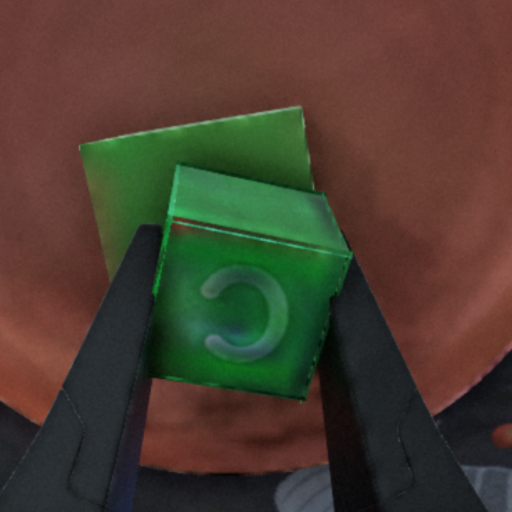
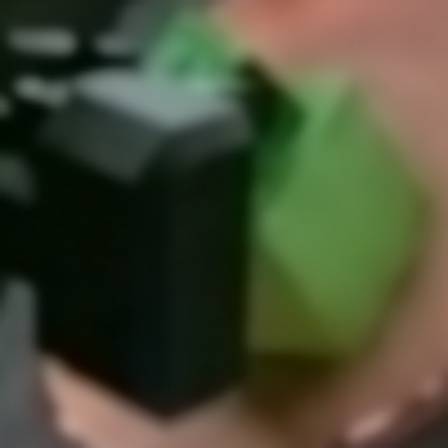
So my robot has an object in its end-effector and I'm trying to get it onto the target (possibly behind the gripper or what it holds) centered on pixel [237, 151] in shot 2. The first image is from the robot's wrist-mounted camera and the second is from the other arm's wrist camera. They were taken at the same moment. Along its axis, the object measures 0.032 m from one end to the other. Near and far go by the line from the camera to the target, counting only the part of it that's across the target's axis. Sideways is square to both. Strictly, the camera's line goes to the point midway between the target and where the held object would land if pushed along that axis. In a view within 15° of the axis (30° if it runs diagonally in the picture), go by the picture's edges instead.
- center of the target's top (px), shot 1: (209, 236)
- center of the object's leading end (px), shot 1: (236, 243)
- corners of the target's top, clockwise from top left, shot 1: (76, 144), (301, 107), (334, 323), (125, 353)
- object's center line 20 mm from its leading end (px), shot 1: (239, 285)
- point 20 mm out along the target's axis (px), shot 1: (197, 260)
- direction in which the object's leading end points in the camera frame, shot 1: [-0.09, -0.42, 0.90]
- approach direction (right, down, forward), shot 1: [0.02, -0.26, 0.97]
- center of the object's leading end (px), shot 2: (242, 141)
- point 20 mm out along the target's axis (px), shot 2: (198, 100)
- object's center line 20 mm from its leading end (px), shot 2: (200, 102)
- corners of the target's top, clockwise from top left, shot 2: (217, 75), (351, 74), (261, 235), (128, 229)
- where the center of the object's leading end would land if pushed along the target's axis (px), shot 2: (253, 155)
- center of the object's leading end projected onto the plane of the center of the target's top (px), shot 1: (238, 237)
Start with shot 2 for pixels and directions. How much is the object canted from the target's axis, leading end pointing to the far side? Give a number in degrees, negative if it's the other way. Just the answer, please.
9
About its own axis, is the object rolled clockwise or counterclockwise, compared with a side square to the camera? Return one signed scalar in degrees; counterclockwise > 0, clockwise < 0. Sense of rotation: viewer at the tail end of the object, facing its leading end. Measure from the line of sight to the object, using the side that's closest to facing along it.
4
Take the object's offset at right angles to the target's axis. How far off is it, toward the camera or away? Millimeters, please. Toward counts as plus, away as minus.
+6.1 mm
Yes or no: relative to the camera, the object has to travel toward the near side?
No
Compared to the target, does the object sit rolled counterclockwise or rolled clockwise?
clockwise
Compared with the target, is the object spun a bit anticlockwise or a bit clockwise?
clockwise
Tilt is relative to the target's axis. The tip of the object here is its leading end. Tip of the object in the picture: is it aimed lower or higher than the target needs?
higher
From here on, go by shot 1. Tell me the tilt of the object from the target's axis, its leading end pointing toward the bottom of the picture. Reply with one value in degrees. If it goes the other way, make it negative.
-10
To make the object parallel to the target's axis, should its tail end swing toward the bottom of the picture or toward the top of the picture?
up
